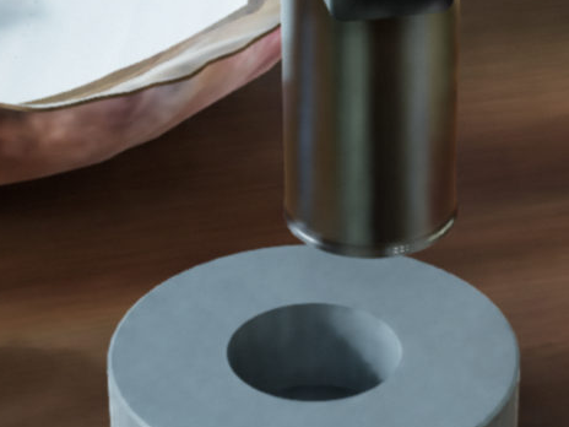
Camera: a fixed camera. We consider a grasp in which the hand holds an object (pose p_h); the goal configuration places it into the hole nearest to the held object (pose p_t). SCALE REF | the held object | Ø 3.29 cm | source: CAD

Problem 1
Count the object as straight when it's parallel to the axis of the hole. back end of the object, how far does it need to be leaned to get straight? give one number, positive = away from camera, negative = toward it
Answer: +2°

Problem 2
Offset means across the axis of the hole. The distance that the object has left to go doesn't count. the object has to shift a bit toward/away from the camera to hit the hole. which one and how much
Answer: toward, 5.4 mm

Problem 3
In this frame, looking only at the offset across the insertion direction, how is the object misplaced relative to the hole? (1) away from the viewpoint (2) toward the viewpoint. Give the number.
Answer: 1

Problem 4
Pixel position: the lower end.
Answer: (370, 210)

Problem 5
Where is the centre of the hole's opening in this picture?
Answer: (314, 350)

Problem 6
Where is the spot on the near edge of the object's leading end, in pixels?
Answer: (371, 259)

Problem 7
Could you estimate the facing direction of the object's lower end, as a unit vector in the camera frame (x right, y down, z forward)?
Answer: [0.00, 0.83, 0.55]

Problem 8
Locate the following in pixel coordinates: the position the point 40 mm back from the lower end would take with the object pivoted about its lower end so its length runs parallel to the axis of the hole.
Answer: (372, 19)

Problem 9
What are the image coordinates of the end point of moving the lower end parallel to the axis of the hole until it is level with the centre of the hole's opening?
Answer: (369, 335)
